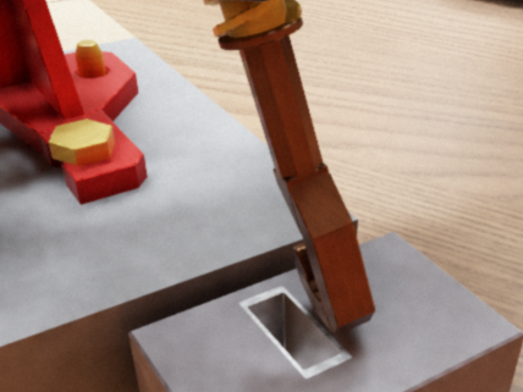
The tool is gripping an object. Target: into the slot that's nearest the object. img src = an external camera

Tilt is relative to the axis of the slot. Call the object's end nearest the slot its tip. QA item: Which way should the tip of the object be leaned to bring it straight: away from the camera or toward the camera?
The tip should be leaned 7° away from the camera.
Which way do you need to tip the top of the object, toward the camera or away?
toward
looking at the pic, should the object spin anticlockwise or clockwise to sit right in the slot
anticlockwise
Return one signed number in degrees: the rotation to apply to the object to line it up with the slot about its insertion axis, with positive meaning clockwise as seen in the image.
-11
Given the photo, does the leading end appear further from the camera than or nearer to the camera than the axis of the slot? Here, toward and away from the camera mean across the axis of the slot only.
Further
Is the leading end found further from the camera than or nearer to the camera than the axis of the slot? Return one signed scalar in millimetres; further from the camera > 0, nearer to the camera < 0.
1
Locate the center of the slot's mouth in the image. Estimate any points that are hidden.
(293, 328)
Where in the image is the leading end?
(342, 316)
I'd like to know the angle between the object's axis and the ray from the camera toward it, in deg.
57 degrees
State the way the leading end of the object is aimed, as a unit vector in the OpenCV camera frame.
[0.24, 0.82, 0.52]
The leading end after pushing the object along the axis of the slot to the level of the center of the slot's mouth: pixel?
(341, 325)
